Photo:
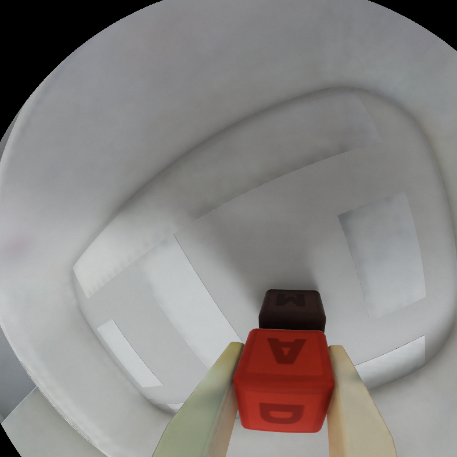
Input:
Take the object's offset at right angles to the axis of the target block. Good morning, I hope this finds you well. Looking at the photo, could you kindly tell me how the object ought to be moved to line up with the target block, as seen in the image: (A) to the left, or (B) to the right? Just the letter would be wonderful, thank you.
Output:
B
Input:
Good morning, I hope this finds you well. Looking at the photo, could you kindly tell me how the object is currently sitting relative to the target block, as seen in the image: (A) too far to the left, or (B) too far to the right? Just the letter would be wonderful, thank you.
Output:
A
